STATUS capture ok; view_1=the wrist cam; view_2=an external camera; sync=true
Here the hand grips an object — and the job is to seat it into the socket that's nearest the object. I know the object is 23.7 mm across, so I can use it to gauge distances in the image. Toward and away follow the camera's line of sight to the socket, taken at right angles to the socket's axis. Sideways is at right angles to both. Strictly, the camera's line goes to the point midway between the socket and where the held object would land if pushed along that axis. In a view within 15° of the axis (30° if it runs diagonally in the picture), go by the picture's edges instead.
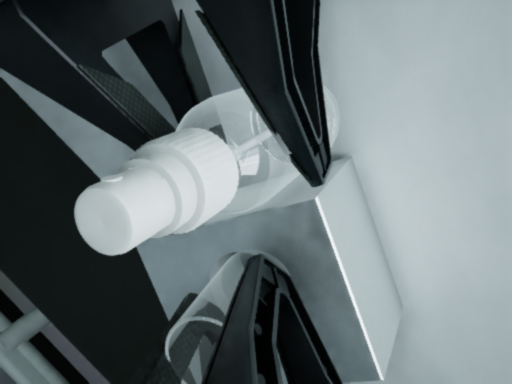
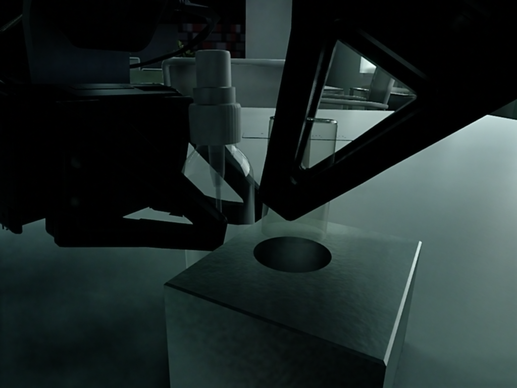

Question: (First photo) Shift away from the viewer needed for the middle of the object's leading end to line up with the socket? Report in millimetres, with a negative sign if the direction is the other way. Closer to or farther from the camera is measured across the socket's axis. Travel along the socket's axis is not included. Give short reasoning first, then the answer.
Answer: The first photo: leading end at [256, 284], socket at [246, 289]
The second photo: leading end at [293, 231], socket at [292, 252]
Let g be the gap along the axis, d the offset away from the first photo's camera, and s the offset to the right in the first photo
s ≈ 1.5 mm
In the first photo it looks -3.3 mm out along the axis: 0.62 g + 0.78 d - 0.01 s = -3.3
In the second photo it looks 7.5 mm out along the axis: 0.89 g - 0.44 d + 0.09 s = 7.5
Solving: g = 4.4 mm, d = -7.7 mm
=> 7.7

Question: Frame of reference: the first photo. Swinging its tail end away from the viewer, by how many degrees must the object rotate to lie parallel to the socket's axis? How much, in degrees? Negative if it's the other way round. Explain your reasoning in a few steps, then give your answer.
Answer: If it were straight, the object would be seen about 37° from end-on
It's seen about 33° from end-on
Its tail end leans 37 - 33 = 4° toward the viewer, so its leading end points away from the viewer
=> 4

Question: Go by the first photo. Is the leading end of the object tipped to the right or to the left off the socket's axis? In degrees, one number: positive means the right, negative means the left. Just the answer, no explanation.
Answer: -3
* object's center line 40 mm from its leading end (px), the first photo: [207, 358]
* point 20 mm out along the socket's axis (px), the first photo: [219, 321]
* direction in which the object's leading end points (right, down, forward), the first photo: [0.30, -0.29, 0.91]
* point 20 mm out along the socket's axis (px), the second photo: [295, 198]
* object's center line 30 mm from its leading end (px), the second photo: [300, 149]
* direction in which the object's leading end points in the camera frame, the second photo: [-0.07, 0.97, 0.22]
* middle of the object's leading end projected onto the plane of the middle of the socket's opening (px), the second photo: [292, 243]
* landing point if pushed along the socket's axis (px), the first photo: [261, 277]
